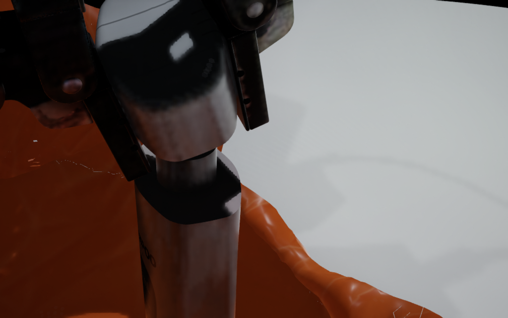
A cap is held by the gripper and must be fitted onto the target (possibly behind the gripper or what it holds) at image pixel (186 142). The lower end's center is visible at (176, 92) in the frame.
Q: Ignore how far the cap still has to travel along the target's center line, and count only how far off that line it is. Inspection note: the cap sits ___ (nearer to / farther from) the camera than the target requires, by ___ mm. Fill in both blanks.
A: Nearer to, 3 mm

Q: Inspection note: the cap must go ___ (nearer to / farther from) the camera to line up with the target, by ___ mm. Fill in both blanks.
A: Farther from, 3 mm

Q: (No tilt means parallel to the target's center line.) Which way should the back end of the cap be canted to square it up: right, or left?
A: It should be canted right.

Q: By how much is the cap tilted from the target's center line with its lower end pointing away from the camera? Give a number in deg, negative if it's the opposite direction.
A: 21

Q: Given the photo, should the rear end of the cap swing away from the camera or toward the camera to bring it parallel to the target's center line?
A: away
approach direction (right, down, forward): [-0.06, 0.83, 0.55]
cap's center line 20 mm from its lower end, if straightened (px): (174, 21)
